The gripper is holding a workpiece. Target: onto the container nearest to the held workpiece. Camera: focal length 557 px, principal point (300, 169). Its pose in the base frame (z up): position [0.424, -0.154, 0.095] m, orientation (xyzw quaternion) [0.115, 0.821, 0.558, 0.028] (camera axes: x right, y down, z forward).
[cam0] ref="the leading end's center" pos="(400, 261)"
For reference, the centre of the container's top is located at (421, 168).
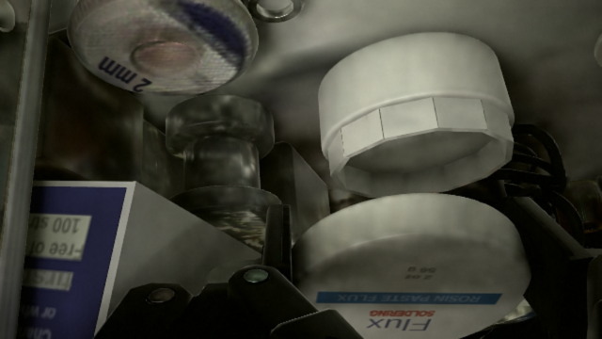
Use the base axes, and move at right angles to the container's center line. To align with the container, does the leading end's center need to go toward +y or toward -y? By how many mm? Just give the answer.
+y, 12.7 mm
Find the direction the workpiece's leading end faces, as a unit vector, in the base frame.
[0.03, 0.32, -0.95]
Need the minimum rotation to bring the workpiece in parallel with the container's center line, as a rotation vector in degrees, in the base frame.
[-19, 1, 0]
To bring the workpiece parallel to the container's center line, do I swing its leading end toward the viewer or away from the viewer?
Toward
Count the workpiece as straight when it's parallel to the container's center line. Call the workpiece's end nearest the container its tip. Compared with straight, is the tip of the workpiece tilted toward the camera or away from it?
The tip is tilted 19° away from the camera.
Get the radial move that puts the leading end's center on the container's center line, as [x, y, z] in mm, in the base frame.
[-10.3, 12.7, 0.0]
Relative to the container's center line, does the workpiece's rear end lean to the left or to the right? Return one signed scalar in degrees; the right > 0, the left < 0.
+2
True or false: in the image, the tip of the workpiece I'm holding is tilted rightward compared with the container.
False
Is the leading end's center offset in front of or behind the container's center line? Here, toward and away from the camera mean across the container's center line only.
In front
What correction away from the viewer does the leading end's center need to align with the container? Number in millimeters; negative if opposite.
+12.7
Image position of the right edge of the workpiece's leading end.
(519, 242)
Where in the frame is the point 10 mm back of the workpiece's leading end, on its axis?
(406, 293)
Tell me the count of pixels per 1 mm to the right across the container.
3.2
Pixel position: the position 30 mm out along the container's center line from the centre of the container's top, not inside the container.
(437, 261)
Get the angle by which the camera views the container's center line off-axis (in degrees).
69 degrees
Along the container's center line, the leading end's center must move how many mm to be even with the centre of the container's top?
31.1 mm
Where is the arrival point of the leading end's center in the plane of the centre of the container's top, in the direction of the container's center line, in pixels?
(385, 158)
